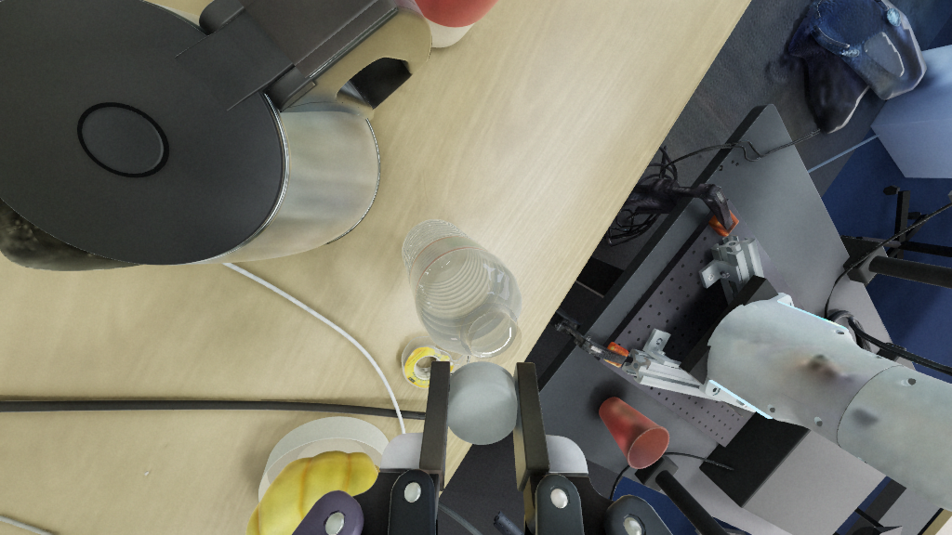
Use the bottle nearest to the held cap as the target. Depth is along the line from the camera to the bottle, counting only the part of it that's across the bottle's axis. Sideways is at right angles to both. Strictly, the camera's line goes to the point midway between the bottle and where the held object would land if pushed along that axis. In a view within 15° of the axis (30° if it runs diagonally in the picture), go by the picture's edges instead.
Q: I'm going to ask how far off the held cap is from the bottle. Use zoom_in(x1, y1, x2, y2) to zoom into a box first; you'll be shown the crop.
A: zoom_in(360, 260, 570, 470)
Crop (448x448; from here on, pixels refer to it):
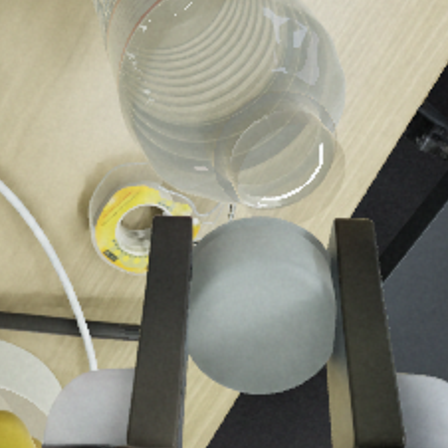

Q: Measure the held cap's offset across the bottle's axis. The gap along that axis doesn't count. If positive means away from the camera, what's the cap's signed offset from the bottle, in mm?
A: +0.8 mm

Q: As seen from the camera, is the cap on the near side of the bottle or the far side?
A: far

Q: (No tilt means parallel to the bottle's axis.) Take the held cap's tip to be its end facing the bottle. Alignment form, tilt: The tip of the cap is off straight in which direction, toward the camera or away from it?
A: The tip is off straight by 9.4° away from the camera.

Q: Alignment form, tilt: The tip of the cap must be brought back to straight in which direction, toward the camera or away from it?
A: The tip must be brought back 9.4° toward the camera.

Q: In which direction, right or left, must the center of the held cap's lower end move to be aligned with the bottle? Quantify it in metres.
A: 0.0168 m right

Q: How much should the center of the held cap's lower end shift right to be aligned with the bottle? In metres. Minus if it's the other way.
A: +0.0168

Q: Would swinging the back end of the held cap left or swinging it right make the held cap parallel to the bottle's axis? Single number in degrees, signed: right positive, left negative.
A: +12.8

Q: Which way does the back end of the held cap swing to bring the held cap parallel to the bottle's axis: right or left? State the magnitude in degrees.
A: 12.8 degrees right

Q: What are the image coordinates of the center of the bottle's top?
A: [282, 160]

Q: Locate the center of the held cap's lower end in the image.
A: [258, 285]

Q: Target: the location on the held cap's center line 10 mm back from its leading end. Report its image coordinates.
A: [260, 322]

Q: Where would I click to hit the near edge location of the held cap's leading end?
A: [225, 222]

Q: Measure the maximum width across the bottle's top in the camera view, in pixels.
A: 110

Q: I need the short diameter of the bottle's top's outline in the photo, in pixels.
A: 91

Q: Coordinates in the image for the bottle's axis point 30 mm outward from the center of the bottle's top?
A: [334, 237]

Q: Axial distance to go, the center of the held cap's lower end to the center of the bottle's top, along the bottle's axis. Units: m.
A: 0.0295 m

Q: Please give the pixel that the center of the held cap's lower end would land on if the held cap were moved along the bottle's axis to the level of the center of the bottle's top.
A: [220, 200]
